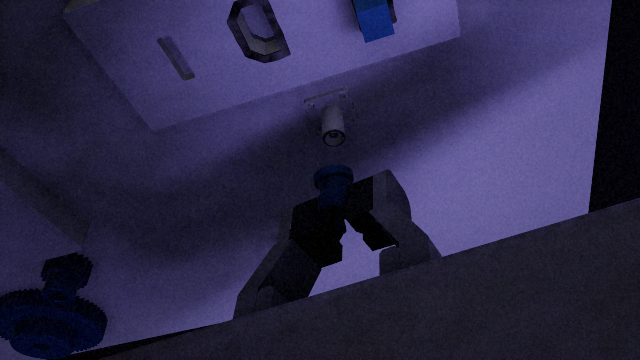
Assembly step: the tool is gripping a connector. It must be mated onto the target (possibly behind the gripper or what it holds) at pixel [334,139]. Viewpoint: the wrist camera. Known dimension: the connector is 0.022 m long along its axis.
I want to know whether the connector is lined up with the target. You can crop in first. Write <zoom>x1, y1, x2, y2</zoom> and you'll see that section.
<zoom>260, 130, 410, 280</zoom>
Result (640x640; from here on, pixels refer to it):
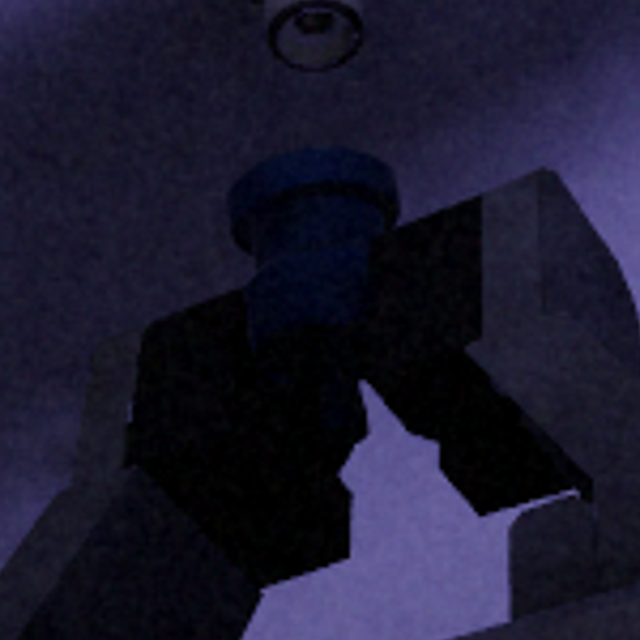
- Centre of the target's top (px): (316, 38)
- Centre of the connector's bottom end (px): (311, 189)
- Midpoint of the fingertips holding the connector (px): (363, 293)
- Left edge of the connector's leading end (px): (225, 201)
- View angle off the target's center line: 42°
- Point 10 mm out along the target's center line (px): (324, 119)

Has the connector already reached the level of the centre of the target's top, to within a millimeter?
No
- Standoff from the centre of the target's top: 17.8 mm
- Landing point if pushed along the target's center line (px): (297, 40)
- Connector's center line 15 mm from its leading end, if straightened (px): (323, 333)
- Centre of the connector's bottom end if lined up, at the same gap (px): (330, 188)

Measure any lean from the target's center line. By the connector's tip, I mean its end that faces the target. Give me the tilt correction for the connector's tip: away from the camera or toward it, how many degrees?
Away from the camera, 13°

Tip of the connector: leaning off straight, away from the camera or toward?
Toward

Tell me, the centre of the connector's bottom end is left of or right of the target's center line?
Left

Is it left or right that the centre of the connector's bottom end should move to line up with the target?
Right

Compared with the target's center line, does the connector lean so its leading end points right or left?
Left

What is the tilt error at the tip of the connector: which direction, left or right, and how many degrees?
Left, 3°
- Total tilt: 13°
